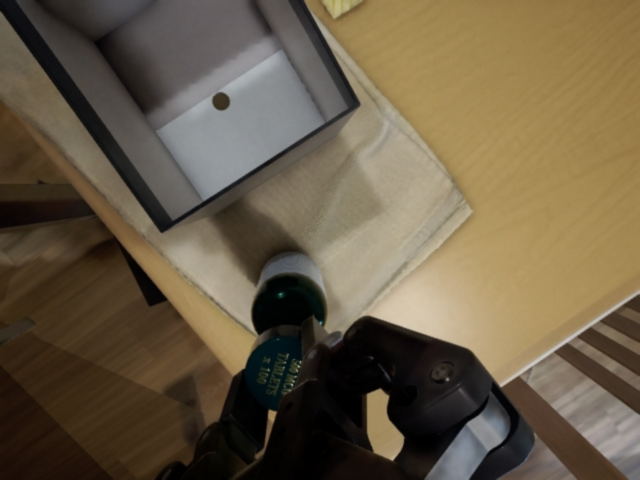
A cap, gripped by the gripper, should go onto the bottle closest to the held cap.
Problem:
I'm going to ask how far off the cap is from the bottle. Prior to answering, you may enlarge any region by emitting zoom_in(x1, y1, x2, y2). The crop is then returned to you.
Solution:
zoom_in(230, 300, 380, 450)
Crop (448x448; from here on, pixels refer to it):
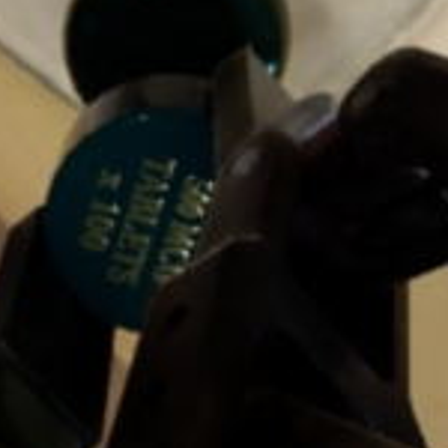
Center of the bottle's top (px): (176, 84)
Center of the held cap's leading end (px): (171, 182)
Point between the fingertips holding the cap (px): (165, 174)
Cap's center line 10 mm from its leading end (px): (168, 214)
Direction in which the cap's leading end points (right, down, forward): [-0.05, -0.17, 0.98]
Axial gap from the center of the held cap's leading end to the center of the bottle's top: 22 mm
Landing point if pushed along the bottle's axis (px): (173, 125)
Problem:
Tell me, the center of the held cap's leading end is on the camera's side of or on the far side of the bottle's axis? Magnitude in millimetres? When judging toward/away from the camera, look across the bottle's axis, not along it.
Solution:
8 mm to the far side
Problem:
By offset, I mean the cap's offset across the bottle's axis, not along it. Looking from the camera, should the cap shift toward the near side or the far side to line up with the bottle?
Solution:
Near side
